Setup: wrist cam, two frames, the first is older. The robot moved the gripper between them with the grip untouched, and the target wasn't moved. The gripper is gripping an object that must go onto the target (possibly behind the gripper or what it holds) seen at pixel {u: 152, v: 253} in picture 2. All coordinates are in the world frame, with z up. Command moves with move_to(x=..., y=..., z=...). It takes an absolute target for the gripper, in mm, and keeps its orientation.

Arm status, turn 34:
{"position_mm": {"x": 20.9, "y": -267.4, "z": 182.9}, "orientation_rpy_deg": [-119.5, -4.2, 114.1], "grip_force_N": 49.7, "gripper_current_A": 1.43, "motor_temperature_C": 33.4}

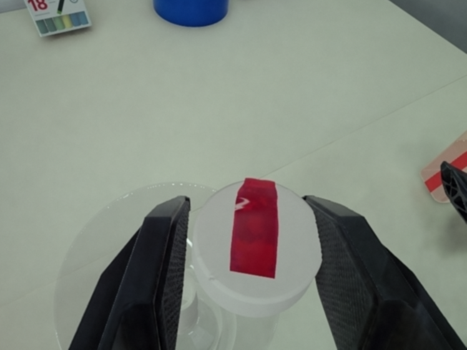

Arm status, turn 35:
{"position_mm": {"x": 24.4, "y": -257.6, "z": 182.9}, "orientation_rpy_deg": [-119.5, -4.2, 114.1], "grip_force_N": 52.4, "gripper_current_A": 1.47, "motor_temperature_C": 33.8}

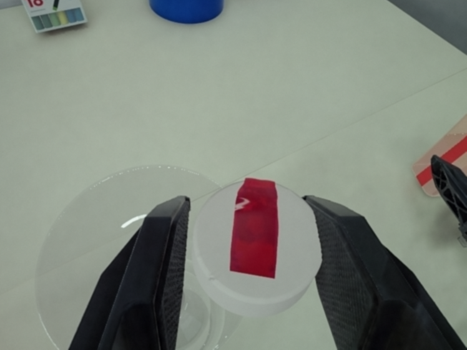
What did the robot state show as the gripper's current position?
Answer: {"x": 24.4, "y": -257.6, "z": 182.9}
